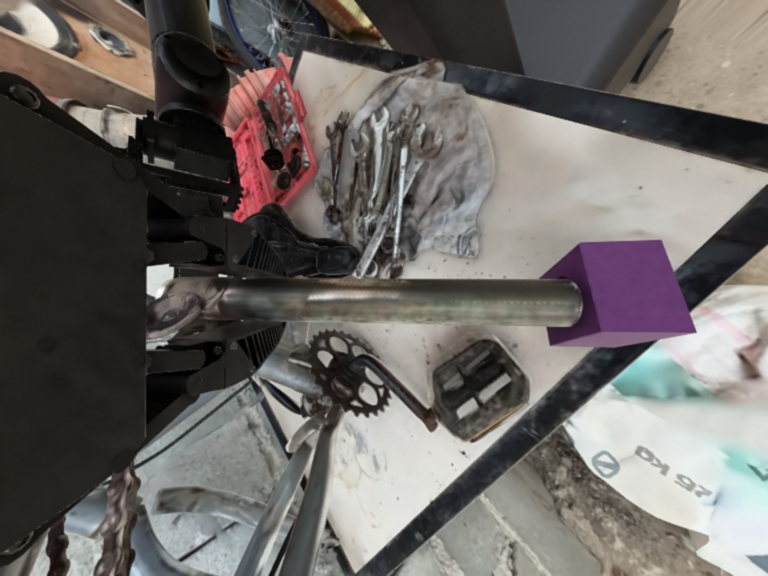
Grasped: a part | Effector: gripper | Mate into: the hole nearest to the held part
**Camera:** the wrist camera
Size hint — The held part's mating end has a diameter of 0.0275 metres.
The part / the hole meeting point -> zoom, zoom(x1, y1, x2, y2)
zoom(390, 150, 650, 410)
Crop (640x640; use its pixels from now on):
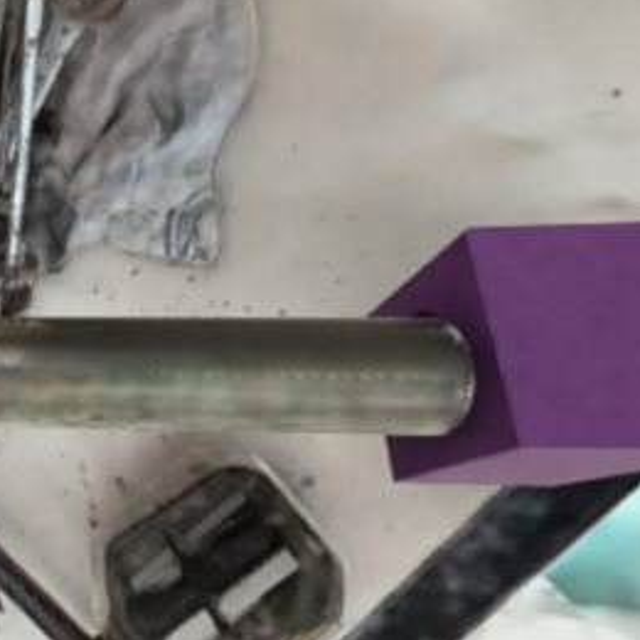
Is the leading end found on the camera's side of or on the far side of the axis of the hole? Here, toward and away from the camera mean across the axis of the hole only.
camera's side
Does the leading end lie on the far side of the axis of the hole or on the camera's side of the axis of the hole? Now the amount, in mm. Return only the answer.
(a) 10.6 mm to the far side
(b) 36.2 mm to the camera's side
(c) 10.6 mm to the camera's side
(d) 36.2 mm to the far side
c
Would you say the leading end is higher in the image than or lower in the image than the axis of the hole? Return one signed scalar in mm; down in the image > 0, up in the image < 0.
0.7
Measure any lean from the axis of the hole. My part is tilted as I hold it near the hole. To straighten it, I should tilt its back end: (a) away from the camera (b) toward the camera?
a
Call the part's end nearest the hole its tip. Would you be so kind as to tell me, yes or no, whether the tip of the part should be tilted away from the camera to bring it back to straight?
No
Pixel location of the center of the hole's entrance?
(424, 373)
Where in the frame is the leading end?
(435, 376)
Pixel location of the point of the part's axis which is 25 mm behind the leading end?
(324, 375)
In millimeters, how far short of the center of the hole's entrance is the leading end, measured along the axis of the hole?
3.1 mm
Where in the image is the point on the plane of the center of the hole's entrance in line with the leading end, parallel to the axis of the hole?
(449, 376)
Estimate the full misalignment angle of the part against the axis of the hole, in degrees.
3
